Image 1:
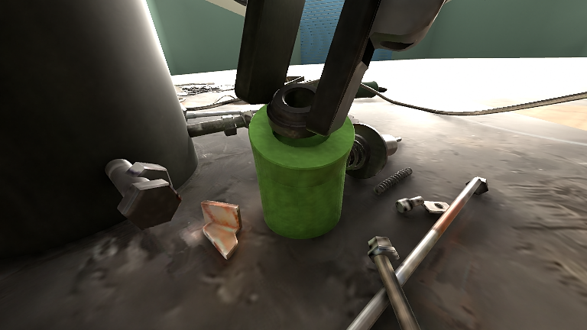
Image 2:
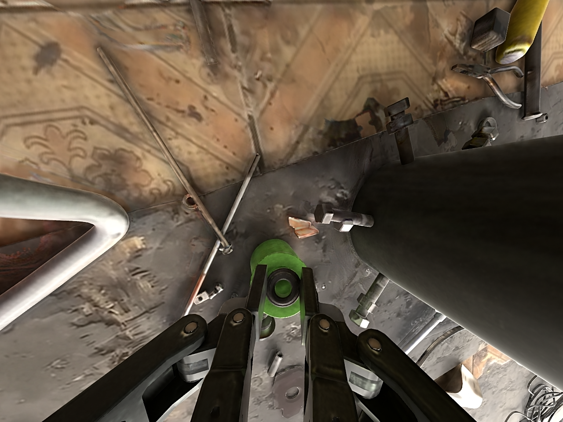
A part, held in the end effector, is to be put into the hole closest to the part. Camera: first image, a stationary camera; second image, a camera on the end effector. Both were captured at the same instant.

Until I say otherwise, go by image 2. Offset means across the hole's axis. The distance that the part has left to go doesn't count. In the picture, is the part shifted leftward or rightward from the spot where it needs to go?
It's shifted rightward.
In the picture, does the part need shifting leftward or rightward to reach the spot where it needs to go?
It needs shifting leftward.
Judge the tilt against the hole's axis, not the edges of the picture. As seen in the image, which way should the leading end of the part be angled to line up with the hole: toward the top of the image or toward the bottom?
top
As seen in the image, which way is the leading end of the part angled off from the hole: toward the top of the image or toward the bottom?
bottom
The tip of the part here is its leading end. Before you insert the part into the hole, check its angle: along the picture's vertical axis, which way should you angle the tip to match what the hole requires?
Up
